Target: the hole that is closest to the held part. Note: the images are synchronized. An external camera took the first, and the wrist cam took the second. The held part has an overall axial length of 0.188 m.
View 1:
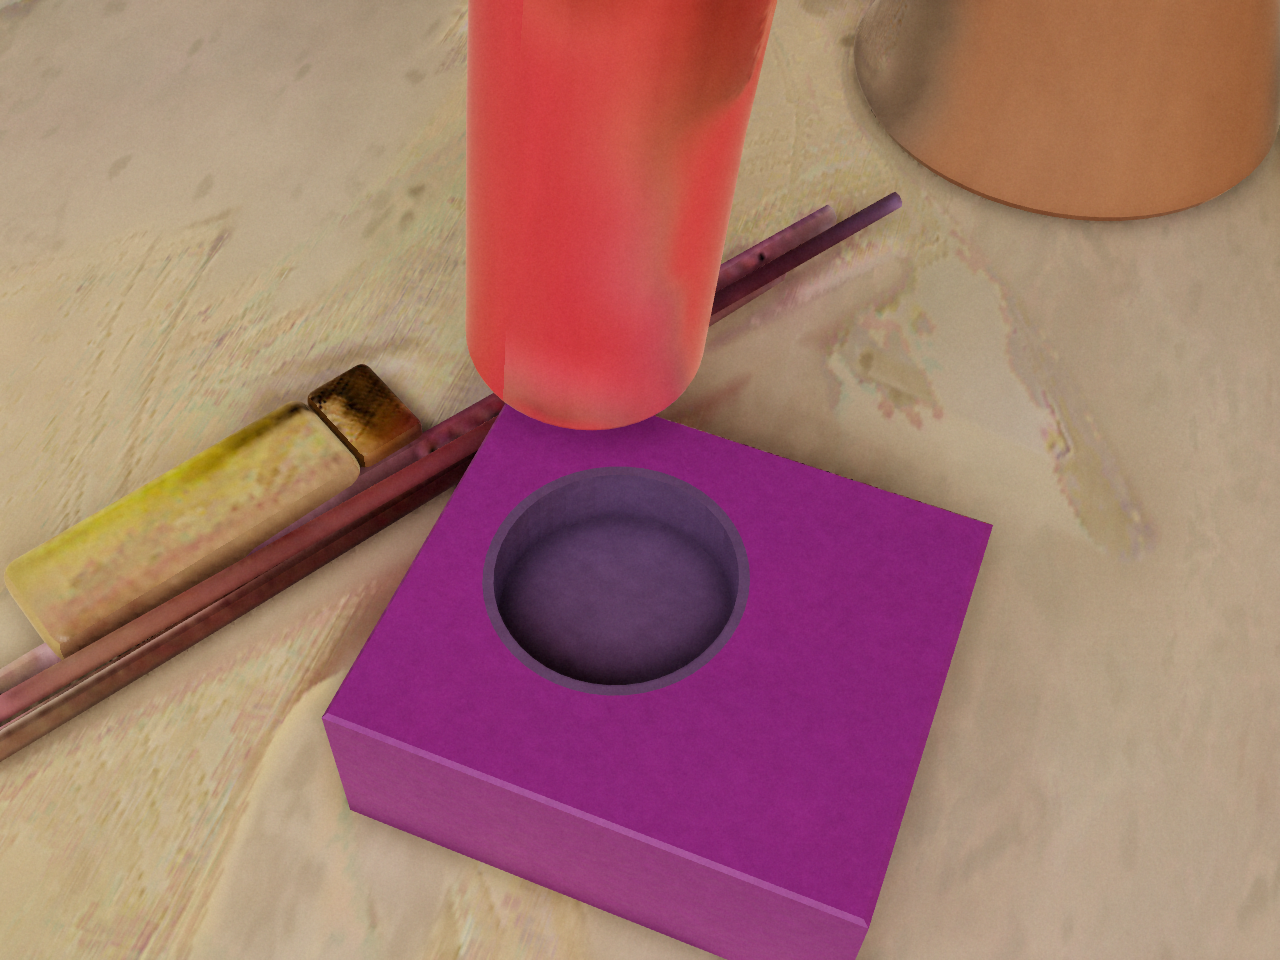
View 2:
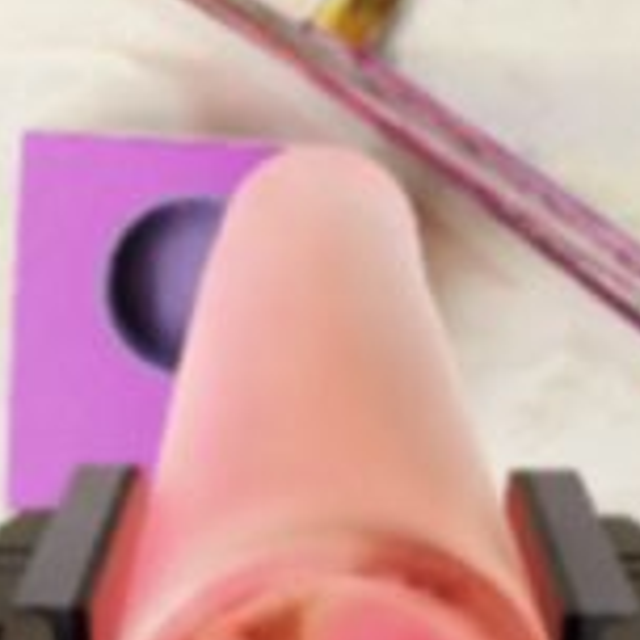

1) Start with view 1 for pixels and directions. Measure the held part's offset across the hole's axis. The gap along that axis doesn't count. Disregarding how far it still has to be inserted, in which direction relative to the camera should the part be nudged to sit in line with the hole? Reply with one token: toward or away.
toward

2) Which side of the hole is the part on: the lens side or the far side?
the far side

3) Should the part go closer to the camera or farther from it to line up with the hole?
Closer

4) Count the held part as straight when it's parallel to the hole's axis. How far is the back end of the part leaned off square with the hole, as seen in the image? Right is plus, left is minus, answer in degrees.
5°

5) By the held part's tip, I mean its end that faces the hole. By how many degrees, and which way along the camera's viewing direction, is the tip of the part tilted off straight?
2° away from the camera

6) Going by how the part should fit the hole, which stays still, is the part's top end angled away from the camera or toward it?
The top end is angled 2 degrees toward the camera.

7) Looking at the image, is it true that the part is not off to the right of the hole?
Yes

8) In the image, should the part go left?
No

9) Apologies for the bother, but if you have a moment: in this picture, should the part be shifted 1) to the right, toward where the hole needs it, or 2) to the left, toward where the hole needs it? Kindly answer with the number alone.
1
